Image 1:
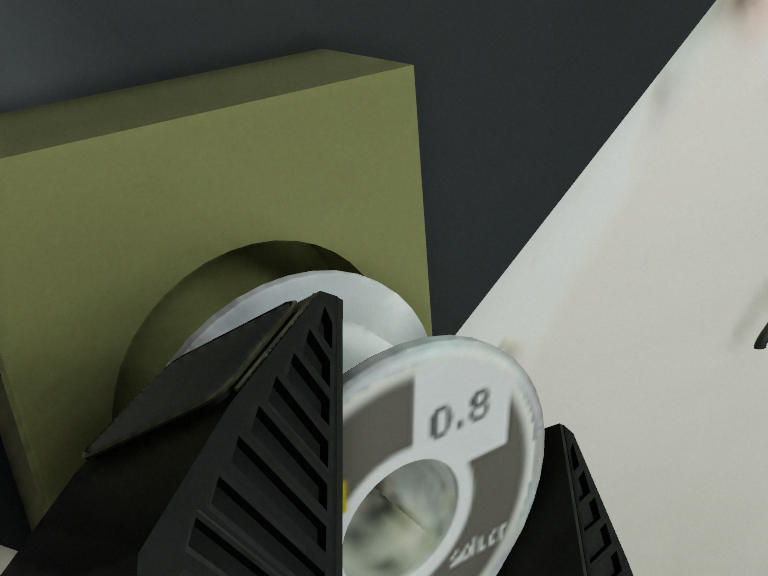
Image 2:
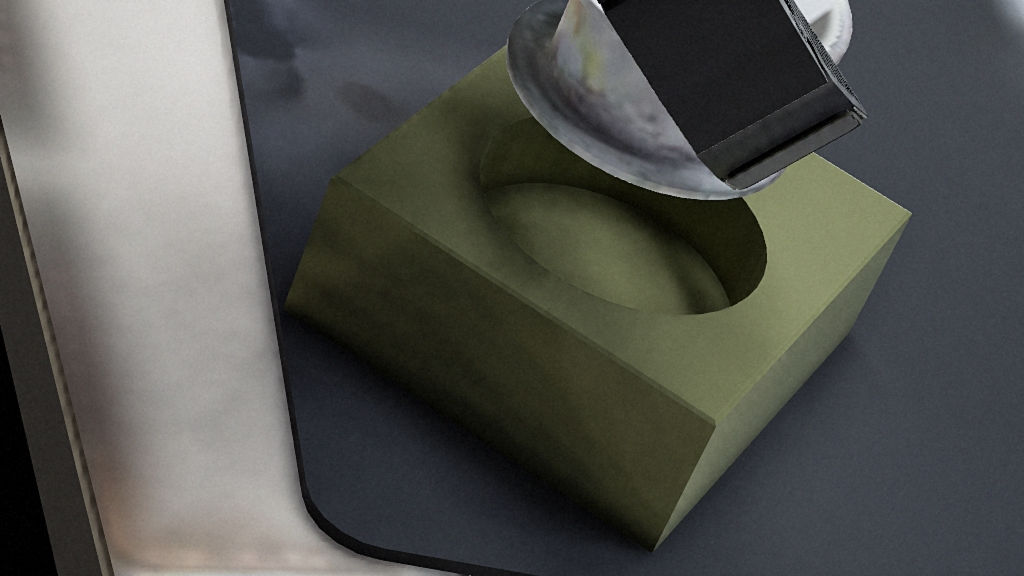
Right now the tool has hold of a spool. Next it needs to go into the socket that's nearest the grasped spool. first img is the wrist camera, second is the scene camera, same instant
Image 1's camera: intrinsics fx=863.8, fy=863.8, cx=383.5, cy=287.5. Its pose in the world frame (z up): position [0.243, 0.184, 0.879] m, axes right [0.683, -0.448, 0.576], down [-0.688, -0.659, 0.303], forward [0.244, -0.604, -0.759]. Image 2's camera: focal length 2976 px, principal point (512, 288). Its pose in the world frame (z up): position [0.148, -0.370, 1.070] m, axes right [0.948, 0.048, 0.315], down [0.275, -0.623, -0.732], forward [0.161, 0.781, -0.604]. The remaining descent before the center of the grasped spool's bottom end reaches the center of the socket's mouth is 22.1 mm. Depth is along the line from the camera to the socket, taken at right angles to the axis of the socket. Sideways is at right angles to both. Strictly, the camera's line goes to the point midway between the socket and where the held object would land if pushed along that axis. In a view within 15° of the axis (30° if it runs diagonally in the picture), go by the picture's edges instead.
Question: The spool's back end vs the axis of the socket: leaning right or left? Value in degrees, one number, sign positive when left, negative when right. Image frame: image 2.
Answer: -1
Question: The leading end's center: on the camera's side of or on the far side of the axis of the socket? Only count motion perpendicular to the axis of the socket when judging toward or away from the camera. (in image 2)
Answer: Far side
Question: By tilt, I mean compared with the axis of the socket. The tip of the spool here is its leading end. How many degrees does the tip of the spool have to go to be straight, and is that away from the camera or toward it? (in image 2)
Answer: 3°, toward the camera
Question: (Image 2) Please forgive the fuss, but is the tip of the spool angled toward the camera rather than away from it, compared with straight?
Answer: No
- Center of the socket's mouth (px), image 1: (263, 384)
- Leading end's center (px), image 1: (292, 429)
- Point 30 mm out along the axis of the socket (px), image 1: (348, 455)
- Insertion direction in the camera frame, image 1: [-0.58, -0.30, 0.76]
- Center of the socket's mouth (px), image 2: (624, 210)
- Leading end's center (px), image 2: (648, 99)
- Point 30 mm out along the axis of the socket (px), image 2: (679, 89)
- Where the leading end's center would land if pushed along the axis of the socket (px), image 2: (609, 188)
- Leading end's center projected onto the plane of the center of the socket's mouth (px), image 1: (234, 379)
